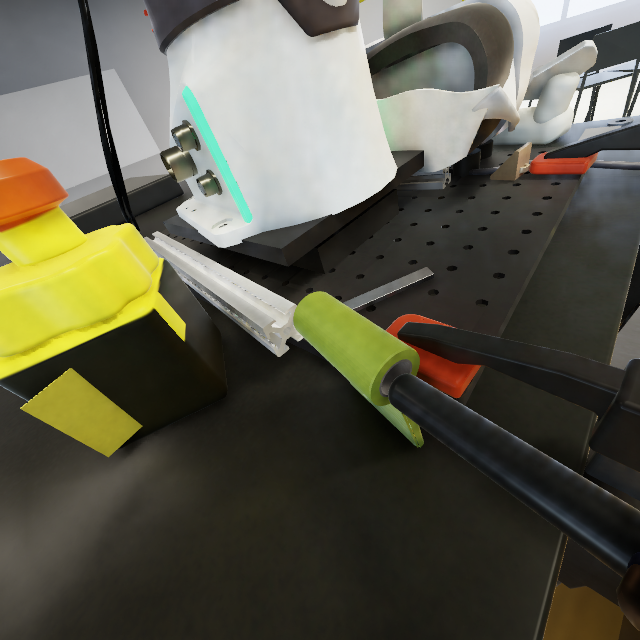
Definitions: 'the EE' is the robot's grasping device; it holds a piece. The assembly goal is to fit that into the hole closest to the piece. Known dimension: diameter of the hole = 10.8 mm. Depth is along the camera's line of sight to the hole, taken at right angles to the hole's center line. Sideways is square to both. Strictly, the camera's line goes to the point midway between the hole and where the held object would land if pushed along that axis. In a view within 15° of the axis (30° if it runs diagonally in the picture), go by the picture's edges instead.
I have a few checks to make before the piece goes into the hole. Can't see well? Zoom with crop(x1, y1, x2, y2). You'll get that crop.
crop(350, 350, 510, 510)
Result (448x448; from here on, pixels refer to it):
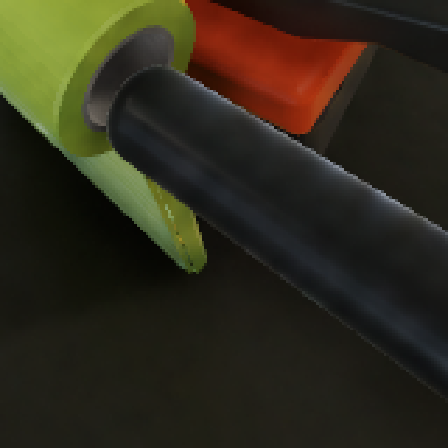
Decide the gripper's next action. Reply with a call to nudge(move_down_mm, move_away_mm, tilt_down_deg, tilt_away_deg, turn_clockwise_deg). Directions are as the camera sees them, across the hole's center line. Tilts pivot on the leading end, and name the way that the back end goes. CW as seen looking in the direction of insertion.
nudge(-1.6, -1.4, 5, 1, 0)
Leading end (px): (128, 99)
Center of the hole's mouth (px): (129, 80)
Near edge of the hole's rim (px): (107, 61)
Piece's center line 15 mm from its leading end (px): (265, 191)
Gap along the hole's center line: 1 mm
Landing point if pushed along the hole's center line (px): (124, 96)
